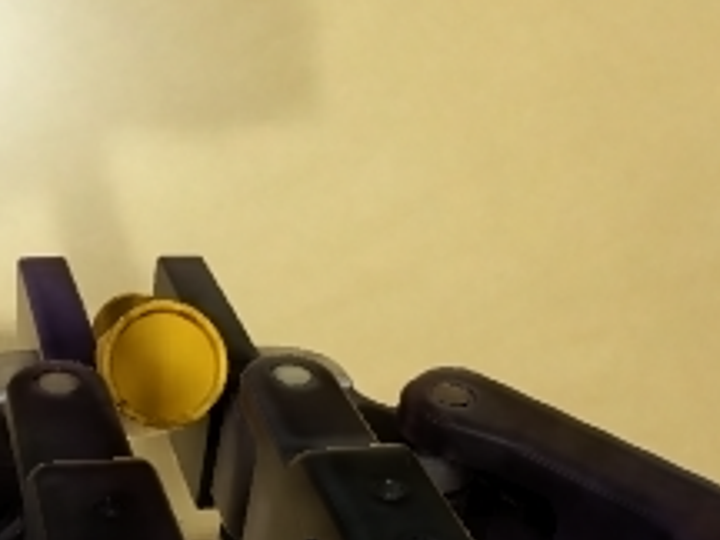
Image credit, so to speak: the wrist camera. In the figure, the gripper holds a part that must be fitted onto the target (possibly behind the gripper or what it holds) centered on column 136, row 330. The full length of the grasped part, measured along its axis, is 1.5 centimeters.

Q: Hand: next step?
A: Swing the part's upper end 9° left and 6° down in the image, pivoting on its bottom. Move the part 0.6 mm right and 8.3 mm up in the image. Then guide it straight on.
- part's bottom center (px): (140, 379)
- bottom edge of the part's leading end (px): (142, 437)
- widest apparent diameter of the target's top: 72 px
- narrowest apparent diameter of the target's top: 70 px
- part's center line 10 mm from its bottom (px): (156, 369)
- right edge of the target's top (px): (172, 329)
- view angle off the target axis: 4°
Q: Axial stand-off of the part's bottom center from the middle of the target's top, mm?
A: Hard to tell from nearly end-on: about 19 to 39 mm. A side view would settle it.
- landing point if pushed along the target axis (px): (133, 382)
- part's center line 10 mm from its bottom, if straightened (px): (143, 378)
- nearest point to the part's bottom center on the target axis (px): (144, 316)
